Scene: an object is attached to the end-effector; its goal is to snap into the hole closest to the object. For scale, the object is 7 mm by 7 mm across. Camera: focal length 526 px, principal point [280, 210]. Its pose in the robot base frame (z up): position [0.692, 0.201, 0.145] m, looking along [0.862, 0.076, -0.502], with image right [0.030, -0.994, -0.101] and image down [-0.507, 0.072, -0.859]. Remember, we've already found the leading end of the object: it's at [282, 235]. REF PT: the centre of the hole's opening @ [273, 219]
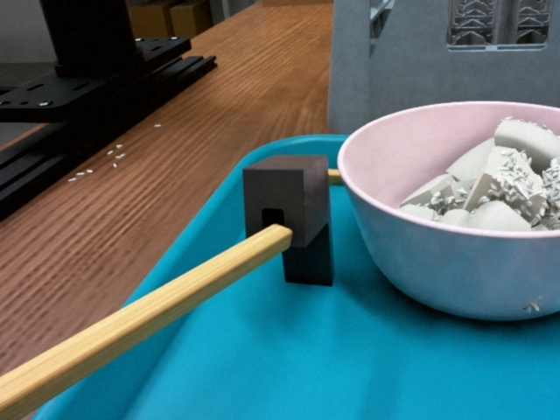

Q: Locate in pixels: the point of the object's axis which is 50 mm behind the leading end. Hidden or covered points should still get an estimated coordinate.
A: [179, 297]
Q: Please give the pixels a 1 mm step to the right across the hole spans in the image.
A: 2.9
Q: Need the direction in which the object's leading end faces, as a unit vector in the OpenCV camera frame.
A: [0.51, -0.27, 0.82]
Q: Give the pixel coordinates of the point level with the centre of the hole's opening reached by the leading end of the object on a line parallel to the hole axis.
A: [287, 231]
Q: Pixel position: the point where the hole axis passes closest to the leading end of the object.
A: [268, 223]
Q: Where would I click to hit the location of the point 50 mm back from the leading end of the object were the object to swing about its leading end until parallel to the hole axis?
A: [220, 292]
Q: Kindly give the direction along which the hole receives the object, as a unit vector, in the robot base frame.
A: [0.92, -0.24, -0.31]
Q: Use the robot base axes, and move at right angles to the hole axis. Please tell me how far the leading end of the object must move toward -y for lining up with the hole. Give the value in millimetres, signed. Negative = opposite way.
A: -4.5
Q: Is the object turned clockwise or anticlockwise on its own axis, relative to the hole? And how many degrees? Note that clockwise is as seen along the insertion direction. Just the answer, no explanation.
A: Clockwise, 15 deg
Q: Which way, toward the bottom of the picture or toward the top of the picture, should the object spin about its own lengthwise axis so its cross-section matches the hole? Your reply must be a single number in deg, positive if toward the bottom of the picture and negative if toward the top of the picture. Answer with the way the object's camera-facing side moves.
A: -15
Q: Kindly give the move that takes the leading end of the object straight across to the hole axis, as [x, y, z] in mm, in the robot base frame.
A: [2.3, 4.5, 3.3]
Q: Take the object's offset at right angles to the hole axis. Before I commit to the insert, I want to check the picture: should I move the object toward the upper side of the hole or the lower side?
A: Move it toward the upper side in the picture.
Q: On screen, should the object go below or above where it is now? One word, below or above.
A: above
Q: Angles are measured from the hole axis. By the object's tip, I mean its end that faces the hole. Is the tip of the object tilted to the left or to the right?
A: The tip is tilted to the right.
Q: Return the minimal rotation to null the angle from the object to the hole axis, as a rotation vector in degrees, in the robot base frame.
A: [5, 3, 13]
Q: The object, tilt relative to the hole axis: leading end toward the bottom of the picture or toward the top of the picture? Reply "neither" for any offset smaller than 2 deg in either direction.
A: Up
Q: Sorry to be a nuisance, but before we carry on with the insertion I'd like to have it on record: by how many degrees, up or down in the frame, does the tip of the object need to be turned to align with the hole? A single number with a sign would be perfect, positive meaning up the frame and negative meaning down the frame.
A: -4°
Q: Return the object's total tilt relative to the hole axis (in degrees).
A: 14 deg
